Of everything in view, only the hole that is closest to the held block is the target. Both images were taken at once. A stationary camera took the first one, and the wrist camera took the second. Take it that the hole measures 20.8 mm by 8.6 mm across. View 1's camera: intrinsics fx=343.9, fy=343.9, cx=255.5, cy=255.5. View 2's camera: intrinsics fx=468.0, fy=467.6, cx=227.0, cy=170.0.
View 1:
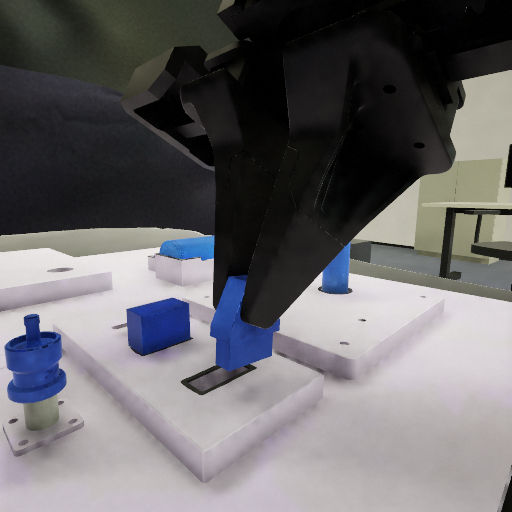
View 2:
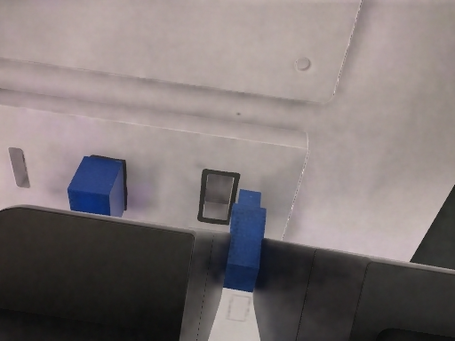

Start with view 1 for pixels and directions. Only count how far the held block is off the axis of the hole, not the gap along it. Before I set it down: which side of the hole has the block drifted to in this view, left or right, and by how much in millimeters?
Right, 8.1 millimeters
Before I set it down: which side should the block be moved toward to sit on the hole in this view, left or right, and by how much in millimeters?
Left, 8.1 millimeters
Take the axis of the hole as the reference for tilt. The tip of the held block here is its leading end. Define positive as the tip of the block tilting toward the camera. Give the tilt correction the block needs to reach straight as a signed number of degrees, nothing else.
-4
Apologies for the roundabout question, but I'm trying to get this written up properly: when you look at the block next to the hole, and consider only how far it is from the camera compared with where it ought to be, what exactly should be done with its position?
Move it farther from the camera
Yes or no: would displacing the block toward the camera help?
No
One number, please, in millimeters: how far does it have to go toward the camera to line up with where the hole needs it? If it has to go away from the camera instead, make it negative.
-5.2 mm
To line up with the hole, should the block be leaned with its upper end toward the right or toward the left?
Its upper end should be leaned toward the left.
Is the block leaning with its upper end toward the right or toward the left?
Its upper end is leaning toward the right.
